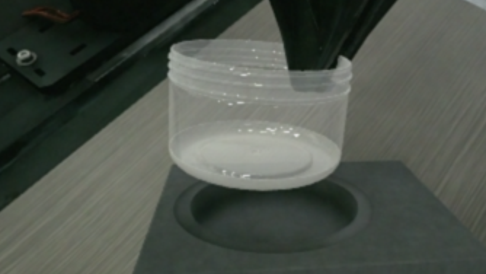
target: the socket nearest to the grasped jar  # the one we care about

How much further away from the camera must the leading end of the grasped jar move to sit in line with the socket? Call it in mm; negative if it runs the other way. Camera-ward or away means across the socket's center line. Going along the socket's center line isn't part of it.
-2
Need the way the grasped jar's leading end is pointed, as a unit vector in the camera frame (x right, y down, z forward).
[-0.10, 0.95, 0.29]
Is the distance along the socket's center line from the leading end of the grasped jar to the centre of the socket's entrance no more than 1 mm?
no
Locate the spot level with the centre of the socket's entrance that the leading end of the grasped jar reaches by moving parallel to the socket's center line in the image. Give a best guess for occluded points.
(255, 200)
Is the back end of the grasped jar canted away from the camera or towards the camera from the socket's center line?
towards
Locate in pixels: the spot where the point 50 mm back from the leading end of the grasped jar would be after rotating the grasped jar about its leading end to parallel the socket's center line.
(257, 56)
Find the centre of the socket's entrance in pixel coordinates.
(275, 201)
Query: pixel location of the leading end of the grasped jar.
(256, 159)
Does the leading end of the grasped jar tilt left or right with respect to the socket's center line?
left
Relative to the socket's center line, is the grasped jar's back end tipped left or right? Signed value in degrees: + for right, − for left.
3
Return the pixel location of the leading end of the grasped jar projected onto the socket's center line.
(276, 160)
